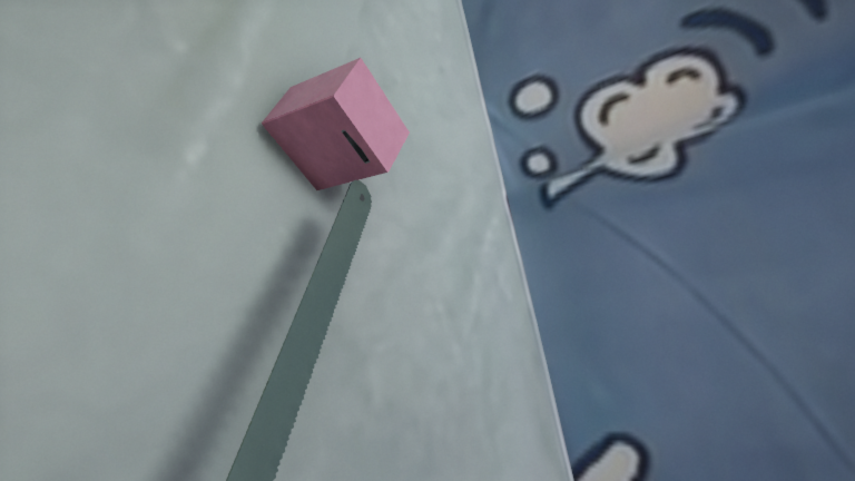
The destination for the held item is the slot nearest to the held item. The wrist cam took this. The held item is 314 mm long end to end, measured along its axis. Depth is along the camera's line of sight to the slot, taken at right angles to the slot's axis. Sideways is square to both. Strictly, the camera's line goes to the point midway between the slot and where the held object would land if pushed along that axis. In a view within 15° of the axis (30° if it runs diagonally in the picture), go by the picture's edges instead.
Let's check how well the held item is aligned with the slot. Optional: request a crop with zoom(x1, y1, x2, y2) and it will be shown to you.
zoom(260, 110, 420, 270)
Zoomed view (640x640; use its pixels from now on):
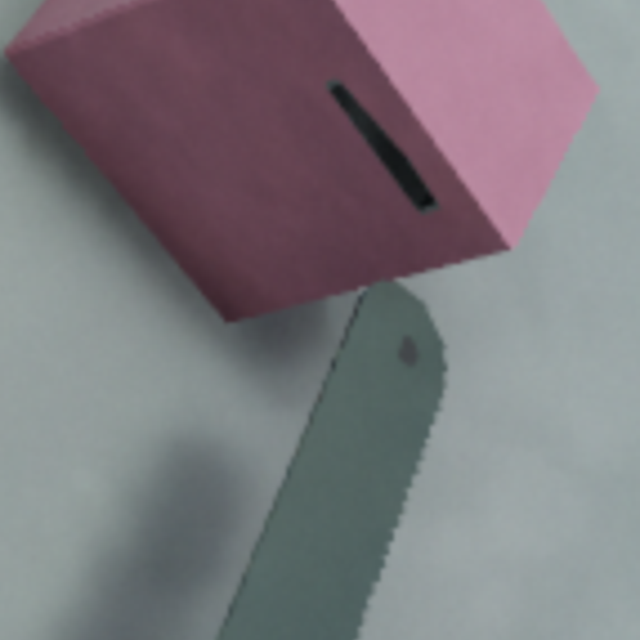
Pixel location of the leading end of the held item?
(420, 304)
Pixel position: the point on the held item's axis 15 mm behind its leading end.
(374, 424)
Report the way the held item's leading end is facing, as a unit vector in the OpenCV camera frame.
[0.17, -0.70, 0.69]
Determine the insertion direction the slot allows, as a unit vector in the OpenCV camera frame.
[0.30, -0.73, 0.62]
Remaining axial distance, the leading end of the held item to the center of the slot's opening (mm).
8 mm
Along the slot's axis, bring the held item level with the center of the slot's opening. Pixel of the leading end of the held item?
(453, 245)
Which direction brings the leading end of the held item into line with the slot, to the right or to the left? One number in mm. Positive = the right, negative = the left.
-9
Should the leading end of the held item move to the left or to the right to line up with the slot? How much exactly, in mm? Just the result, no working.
9 mm left
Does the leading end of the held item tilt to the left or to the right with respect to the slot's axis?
Left
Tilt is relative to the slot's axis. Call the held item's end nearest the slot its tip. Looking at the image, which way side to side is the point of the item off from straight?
Left
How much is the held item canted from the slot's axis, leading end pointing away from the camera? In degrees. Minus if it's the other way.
7
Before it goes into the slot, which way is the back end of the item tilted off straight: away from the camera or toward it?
The back end is tilted 7° toward the camera.
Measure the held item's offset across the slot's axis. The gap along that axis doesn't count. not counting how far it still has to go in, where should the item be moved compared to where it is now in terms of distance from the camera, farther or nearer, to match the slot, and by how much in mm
nearer, 6 mm
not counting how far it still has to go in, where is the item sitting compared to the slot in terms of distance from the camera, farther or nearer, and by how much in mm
farther, 6 mm
